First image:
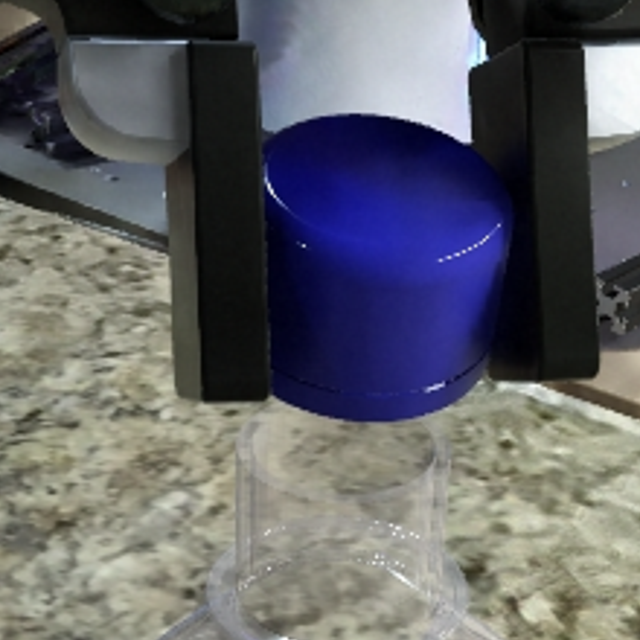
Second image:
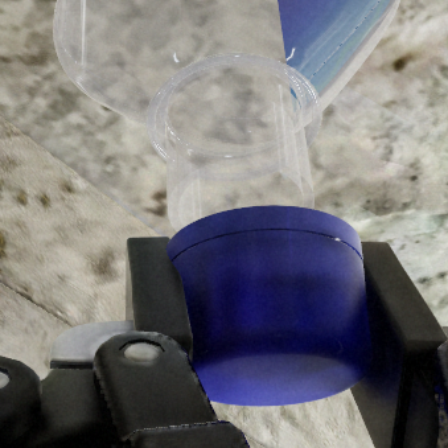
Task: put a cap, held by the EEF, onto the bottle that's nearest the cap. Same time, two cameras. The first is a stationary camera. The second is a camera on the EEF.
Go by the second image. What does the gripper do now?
Tilt the cap's tail end 12° nearer to the camera, pivoting on its leading end. Move the cap 2.9 mm to the left and 3.8 mm further from the camera. Then push it straight on.
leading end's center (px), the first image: [358, 334]
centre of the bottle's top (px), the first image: [344, 444]
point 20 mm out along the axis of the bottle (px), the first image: [351, 292]
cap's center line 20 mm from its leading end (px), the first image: [377, 193]
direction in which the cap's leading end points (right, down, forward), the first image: [-0.16, 0.75, 0.64]
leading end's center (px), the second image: [261, 250]
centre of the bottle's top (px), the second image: [240, 208]
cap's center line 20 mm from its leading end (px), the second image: [270, 369]
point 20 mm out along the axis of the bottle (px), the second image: [248, 304]
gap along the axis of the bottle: 12.4 mm
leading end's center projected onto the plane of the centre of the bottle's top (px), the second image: [256, 192]
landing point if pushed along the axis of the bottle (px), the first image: [353, 425]
